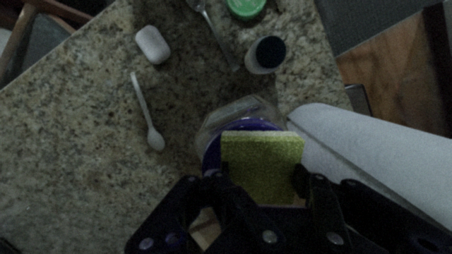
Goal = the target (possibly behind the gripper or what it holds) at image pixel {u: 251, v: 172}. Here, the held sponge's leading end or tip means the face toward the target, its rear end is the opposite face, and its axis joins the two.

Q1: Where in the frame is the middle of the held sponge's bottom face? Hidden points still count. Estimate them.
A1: (254, 179)
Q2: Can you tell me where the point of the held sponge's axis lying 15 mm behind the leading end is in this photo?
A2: (256, 189)
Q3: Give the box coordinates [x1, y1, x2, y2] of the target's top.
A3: [202, 124, 301, 212]
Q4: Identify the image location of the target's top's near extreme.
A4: (240, 126)
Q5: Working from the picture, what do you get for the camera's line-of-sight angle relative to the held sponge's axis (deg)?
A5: 41
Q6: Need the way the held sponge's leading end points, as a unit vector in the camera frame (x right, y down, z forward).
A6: [0.02, -0.39, 0.92]
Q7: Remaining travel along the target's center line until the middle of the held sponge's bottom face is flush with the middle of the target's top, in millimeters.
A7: 13 mm
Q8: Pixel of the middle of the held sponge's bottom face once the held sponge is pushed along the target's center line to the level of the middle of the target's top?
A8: (252, 172)
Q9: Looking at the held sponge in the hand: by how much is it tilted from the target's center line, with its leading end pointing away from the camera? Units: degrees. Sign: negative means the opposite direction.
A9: -6
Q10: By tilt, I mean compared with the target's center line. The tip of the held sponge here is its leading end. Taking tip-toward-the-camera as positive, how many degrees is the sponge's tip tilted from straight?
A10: 6 degrees
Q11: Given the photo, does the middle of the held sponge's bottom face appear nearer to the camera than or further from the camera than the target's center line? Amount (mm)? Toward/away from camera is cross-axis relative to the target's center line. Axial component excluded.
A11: 1 mm further
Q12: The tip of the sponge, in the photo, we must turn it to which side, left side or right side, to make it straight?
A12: left
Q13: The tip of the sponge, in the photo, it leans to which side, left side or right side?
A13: right
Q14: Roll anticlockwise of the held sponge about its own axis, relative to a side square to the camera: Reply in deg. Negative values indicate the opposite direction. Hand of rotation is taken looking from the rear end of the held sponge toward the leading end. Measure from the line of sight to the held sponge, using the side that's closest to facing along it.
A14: -13
